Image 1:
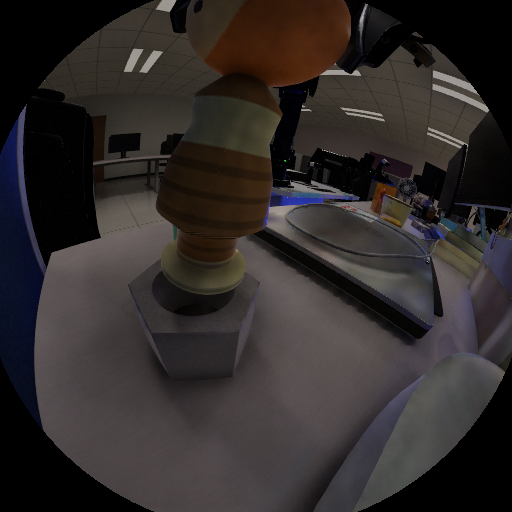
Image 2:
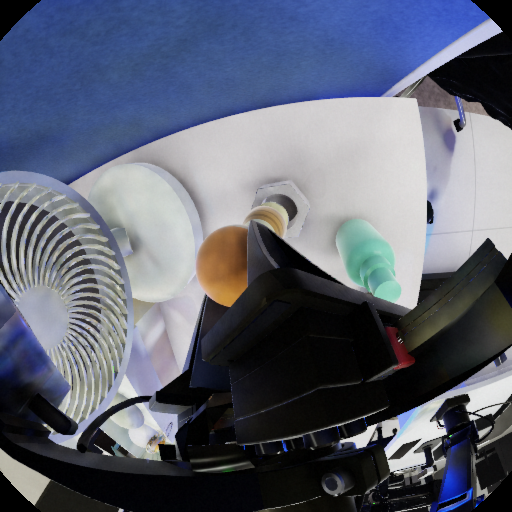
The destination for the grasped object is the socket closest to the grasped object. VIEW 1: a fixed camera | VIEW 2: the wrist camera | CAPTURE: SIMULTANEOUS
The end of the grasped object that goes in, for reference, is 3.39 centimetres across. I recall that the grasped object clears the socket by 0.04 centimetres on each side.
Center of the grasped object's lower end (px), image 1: [203, 263]
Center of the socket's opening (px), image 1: [193, 283]
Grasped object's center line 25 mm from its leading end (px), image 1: [215, 195]
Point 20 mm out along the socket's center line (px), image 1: [192, 239]
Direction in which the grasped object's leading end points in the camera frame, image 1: [-0.27, 0.81, 0.52]
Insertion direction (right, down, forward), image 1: [-0.15, 0.86, 0.49]
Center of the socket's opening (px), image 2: [278, 212]
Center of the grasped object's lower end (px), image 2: [271, 218]
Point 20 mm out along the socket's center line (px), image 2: [276, 218]
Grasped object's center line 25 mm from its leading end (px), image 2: [263, 228]
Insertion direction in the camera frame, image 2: [0.19, -0.39, 0.90]
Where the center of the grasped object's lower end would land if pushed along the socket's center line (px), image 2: [272, 215]
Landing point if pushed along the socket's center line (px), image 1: [203, 289]

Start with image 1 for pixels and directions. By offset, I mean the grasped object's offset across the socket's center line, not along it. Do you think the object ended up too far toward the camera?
Yes

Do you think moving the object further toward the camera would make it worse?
Yes

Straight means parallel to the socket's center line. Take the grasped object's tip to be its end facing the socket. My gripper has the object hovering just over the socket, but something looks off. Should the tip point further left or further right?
Further right.

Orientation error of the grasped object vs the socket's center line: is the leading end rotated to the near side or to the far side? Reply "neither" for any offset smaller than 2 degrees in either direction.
Far side

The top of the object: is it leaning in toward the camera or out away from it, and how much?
In toward the camera, 4.1 degrees

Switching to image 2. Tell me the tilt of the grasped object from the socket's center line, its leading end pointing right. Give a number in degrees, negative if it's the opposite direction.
5.7

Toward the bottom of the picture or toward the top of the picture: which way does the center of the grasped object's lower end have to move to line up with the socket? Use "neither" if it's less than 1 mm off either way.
Up

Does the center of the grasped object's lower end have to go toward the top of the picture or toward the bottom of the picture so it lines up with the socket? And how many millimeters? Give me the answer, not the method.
2.5 mm up
